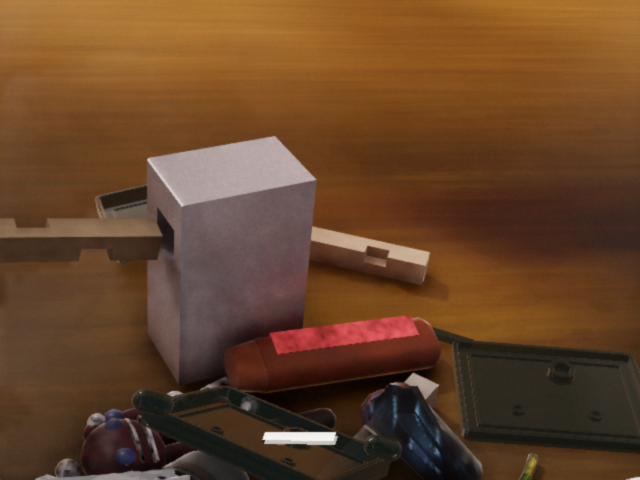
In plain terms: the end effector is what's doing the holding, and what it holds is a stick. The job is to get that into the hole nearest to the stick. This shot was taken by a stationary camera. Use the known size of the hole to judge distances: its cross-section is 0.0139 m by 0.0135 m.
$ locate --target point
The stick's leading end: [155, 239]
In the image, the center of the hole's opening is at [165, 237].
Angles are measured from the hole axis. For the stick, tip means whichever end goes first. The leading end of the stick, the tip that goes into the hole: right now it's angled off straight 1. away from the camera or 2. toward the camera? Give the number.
1

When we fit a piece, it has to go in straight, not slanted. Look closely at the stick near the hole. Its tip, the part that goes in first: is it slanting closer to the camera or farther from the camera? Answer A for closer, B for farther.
B

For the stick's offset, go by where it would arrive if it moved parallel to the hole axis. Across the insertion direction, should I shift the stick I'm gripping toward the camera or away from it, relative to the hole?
I should shift it toward the camera.

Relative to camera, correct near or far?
Near

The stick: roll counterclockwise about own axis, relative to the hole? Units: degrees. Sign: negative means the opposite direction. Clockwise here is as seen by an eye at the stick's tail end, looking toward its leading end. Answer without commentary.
-4.2

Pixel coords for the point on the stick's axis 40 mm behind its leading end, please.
[21, 240]

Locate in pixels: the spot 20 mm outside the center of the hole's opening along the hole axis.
[101, 250]

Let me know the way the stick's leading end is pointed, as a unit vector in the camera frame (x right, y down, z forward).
[0.89, -0.01, 0.46]
